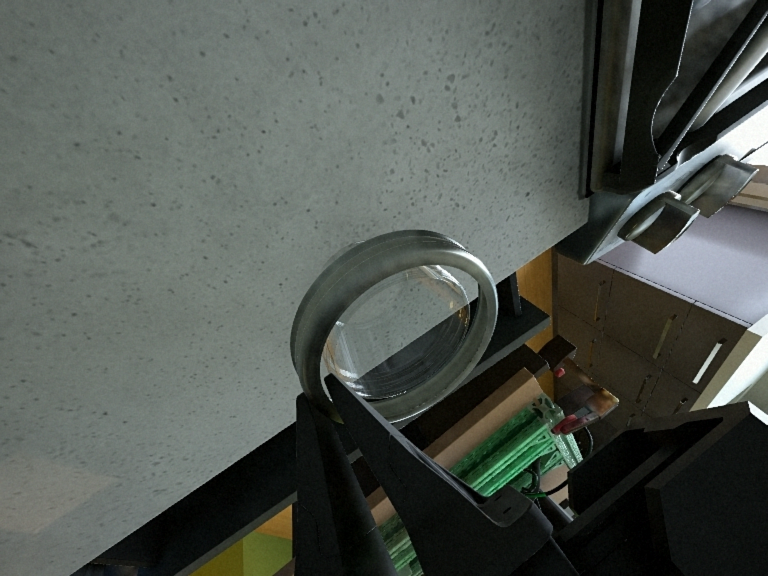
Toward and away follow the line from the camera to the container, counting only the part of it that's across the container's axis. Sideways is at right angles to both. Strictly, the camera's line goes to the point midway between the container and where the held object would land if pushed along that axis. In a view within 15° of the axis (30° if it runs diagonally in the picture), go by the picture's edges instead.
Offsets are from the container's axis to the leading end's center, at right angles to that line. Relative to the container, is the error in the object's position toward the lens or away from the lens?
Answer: Toward the lens
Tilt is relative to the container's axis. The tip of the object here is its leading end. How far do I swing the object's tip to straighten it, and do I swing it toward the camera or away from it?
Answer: 2°, toward the camera
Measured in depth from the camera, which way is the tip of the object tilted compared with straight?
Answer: Away from the camera
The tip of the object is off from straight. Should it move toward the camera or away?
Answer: toward
